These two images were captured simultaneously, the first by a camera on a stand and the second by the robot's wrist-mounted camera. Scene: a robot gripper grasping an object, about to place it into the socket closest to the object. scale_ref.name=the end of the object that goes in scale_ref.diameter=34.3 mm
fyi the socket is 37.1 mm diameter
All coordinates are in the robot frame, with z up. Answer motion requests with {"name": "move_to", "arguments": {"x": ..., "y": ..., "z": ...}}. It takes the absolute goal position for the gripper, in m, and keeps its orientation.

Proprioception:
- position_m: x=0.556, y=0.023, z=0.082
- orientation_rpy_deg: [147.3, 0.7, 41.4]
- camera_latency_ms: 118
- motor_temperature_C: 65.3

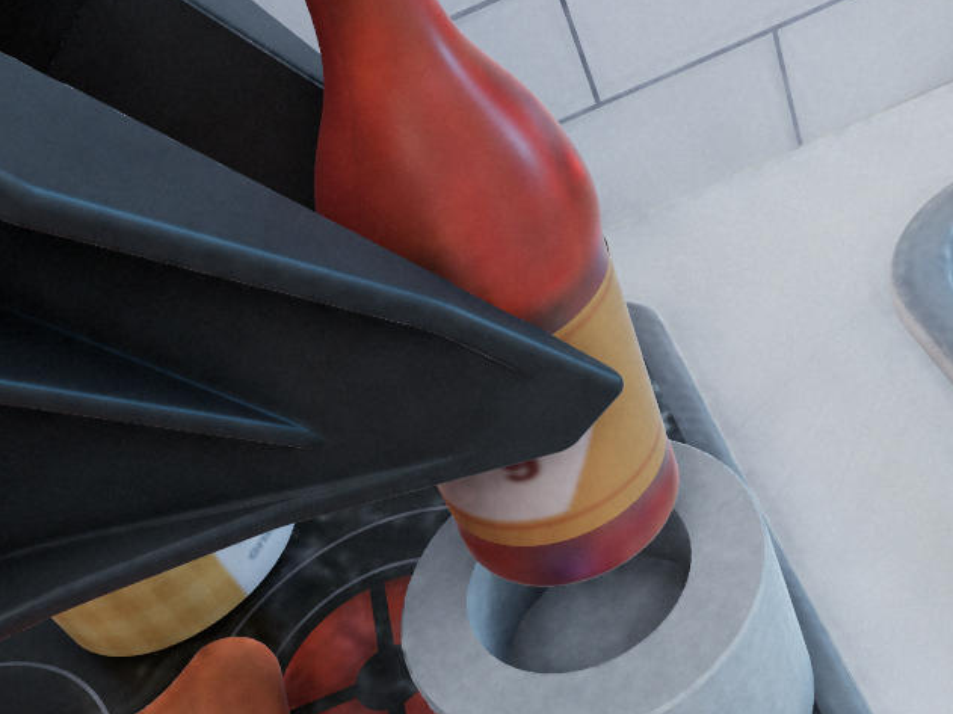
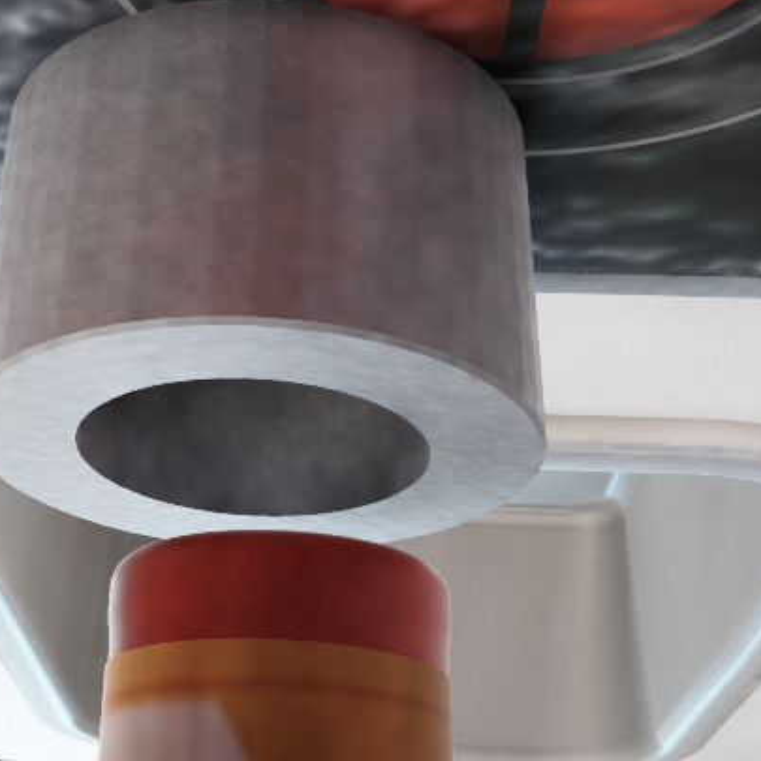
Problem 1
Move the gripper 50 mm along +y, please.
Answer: {"name": "move_to", "arguments": {"x": 0.556, "y": 0.073, "z": 0.082}}

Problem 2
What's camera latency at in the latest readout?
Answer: 118 ms
